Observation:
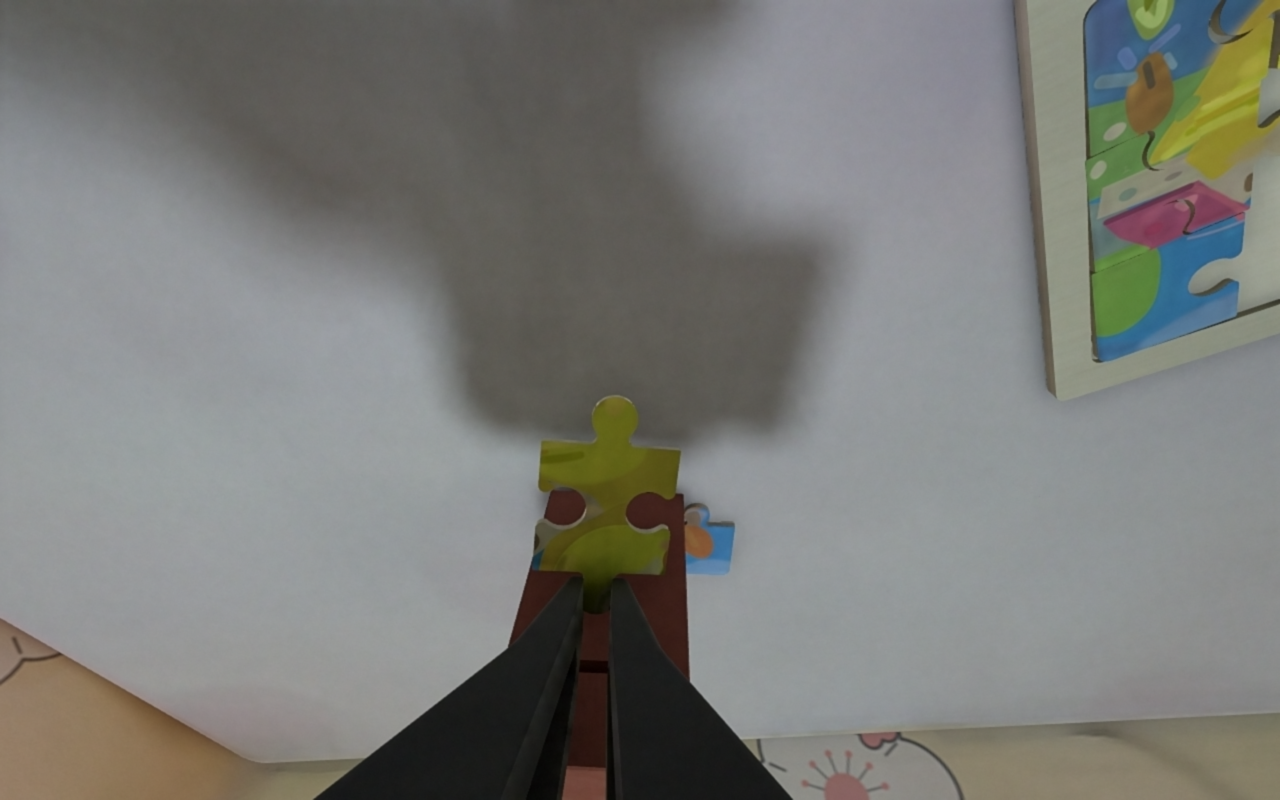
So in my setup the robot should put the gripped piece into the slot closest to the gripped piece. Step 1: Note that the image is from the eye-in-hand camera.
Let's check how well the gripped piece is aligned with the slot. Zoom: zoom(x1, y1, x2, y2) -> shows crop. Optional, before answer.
zoom(430, 380, 850, 800)
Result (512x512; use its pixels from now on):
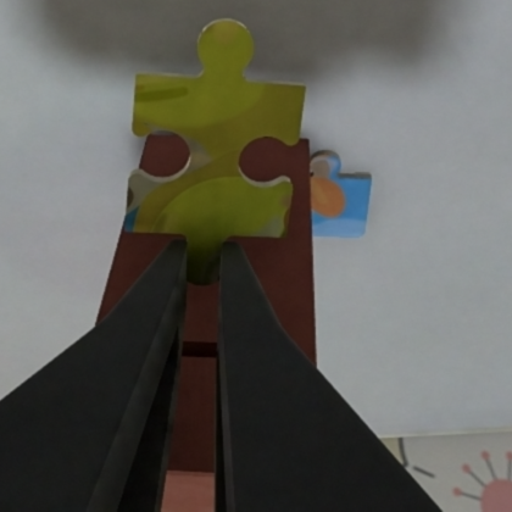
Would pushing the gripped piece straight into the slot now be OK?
No. Tilt the gripped piece's tail end 11° to the left and 22° nearer to the camera, pivoting on its leading end. Twist it 8° clockwise, as seen from its tail end. Move the gripped piece 2 mm further from the camera. Then push it straight in.
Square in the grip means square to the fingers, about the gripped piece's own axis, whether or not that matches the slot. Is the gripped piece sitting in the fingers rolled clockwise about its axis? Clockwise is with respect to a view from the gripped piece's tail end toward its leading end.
no
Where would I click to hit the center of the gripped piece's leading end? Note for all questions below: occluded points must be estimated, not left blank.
[201, 282]
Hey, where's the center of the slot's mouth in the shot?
[208, 349]
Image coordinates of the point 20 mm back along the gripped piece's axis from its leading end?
[211, 182]
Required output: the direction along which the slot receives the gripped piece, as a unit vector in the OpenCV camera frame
[0.02, 0.82, 0.57]
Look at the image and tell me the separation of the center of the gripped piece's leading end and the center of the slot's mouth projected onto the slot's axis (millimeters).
28
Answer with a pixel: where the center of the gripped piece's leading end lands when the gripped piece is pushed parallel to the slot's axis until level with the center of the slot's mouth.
[210, 357]
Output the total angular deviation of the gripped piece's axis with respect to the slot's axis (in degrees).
24
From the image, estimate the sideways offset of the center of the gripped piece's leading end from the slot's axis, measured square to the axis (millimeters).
2
